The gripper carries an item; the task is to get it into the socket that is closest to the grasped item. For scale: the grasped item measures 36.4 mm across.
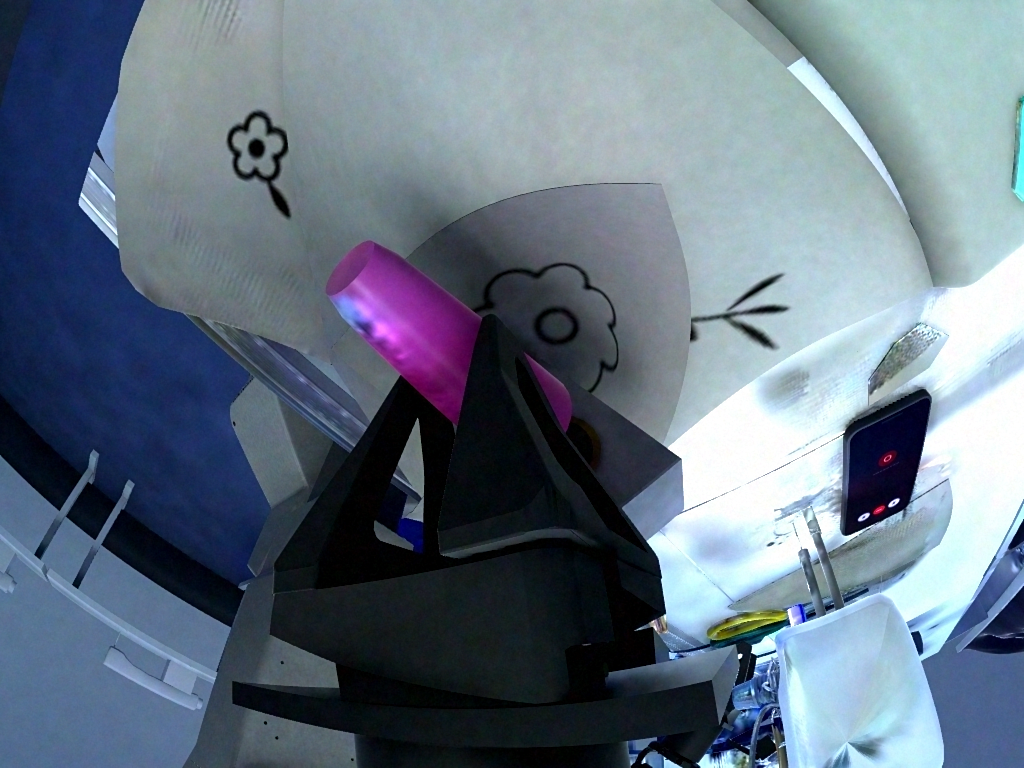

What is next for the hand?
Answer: Swing the item's back end 17 deg to the right and 12 deg away from the viewer, pivoting on its leading end. Move the item 0.9 mm to the right and 3.0 mm toward the viewer. Then slide it straight in.
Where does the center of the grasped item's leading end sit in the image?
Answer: [525, 418]
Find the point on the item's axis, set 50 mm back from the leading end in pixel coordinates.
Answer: [436, 343]
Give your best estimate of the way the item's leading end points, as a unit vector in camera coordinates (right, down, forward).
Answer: [0.52, 0.48, 0.70]
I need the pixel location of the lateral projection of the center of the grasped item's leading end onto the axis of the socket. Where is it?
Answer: [530, 423]
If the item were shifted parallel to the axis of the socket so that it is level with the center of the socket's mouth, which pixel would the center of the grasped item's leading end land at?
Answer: [539, 451]
